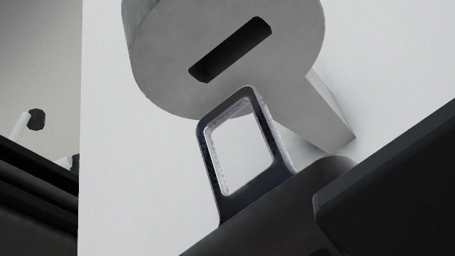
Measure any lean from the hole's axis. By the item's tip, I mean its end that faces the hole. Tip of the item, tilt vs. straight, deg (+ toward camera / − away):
-5°

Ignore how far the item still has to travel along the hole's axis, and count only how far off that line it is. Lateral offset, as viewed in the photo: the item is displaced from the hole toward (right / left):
Left
